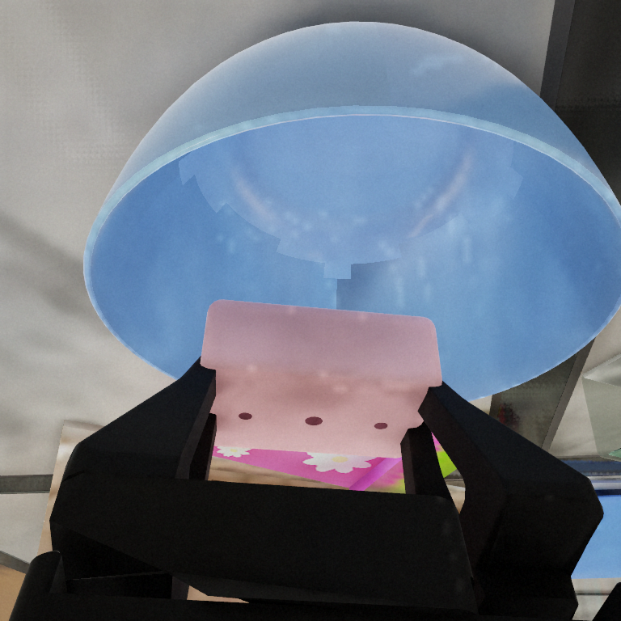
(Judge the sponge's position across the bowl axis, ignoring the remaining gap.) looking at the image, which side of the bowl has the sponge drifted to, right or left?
left
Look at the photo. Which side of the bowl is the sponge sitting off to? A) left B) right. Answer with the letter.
A
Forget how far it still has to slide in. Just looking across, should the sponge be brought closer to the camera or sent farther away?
closer
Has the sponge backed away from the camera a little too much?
Yes
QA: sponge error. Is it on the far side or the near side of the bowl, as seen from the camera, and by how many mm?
Far side, 14.1 mm
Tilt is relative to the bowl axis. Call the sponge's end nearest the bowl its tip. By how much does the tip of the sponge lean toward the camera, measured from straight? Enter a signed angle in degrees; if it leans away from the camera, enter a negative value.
-6°
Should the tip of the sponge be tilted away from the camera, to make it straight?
No
